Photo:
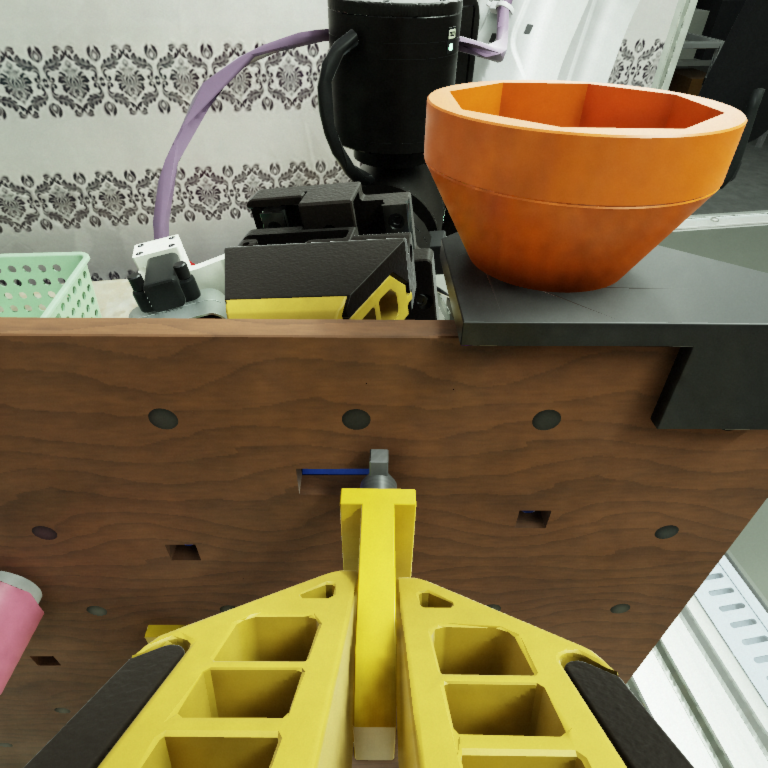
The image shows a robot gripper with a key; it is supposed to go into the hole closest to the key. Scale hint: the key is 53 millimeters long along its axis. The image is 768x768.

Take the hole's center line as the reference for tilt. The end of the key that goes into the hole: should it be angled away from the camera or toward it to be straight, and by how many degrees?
Toward the camera, 3°
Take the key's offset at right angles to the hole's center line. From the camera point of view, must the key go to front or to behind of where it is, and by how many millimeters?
To behind, 5.4 mm
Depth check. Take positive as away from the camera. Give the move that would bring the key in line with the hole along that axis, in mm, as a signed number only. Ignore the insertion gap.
+5.4
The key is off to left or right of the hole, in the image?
Right
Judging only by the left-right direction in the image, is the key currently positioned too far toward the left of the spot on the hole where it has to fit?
No
